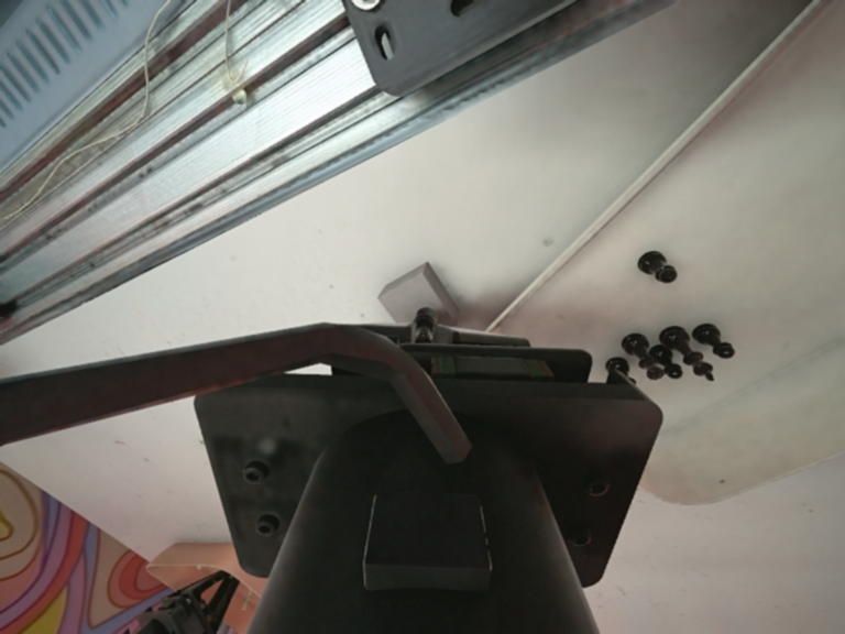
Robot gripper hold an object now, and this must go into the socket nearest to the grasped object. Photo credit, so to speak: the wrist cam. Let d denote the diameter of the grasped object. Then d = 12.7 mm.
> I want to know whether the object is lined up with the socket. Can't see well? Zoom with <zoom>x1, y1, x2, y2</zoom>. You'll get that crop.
<zoom>380, 270, 500, 390</zoom>
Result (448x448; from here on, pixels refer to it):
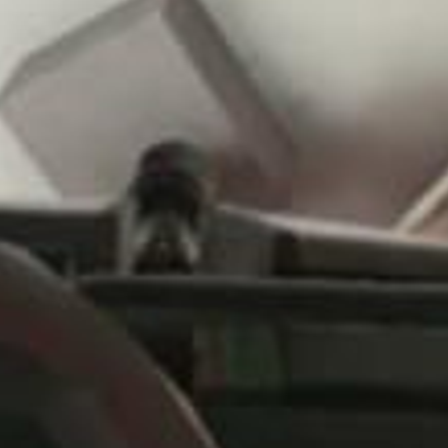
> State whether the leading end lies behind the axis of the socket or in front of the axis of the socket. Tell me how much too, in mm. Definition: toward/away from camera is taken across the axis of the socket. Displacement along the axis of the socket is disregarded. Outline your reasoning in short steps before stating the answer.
Leading end at x=167, y=198, socket at x=177, y=177
Gap along the axis ≈ 9.9 mm
Pushed straight in, it lands at x=177, y=166
Its miss has a component of 10.3 px toward the viewer
Scale that way ≈ 5.27 px/mm
Offset = 10.3 / 5.27 = 2.0 mm
Answer: in front, 2.0 mm
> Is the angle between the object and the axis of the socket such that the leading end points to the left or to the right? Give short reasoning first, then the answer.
Leading end at x=167, y=198
10 mm back along its center line: x=165, y=234
If it were straight, that would be at x=155, y=233
The difference has a component of 9.0 px to the right
At about 6.81 px/mm, that's 9.0 / 6.81 = 1.3 mm
Its tail end leans asin(1.3 / 10) = 7° that way, so its leading end points to the left
Answer: left
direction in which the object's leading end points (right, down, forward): [0.04, -0.51, 0.86]
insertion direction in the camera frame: [0.17, -0.50, 0.85]
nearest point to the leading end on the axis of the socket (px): x=167, y=209
